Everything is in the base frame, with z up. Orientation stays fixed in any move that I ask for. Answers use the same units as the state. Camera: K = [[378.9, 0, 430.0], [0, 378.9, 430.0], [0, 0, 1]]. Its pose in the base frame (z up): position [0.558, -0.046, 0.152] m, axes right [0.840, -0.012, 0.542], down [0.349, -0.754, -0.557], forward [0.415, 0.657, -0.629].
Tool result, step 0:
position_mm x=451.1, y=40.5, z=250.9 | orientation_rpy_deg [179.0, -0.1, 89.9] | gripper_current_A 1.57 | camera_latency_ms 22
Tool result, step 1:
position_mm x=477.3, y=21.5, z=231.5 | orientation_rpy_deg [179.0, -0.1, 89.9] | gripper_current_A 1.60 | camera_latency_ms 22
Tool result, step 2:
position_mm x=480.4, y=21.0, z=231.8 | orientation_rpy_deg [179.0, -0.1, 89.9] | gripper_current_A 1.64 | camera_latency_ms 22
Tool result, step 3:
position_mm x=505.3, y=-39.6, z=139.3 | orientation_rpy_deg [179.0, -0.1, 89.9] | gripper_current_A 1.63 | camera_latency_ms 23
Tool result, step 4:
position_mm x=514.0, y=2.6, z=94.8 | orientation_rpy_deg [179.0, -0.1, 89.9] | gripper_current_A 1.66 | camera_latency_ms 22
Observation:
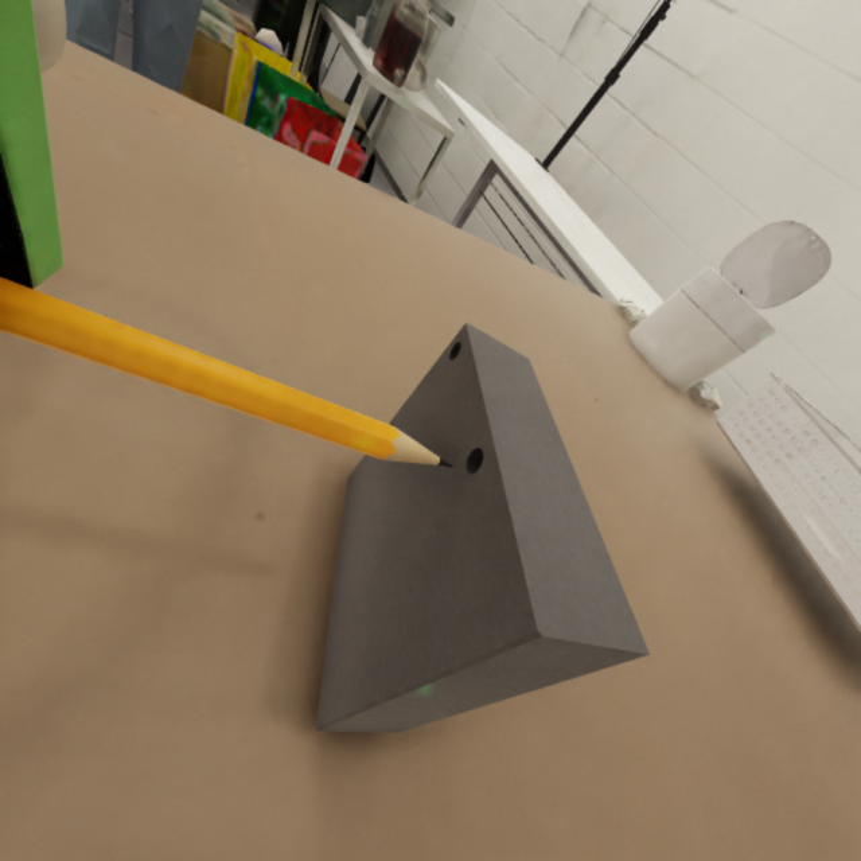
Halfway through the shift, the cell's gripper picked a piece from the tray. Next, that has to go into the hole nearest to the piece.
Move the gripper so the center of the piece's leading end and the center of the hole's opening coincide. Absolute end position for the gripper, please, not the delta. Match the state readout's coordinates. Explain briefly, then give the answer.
Now at x=514.0, y=2.6, z=94.8
Move by x=2.6, y=-0.1, z=4.2
x: 514.0 + 2.6 = 516.6
y: 2.6 - 0.1 = 2.5
z: 94.8 + 4.2 = 99.0
Answer: x=516.6, y=2.5, z=99.0
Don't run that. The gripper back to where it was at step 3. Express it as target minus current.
x=-8.7, y=-42.2, z=44.5
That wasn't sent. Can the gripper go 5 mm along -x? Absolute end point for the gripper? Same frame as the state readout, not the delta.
x=509.0, y=2.6, z=94.8
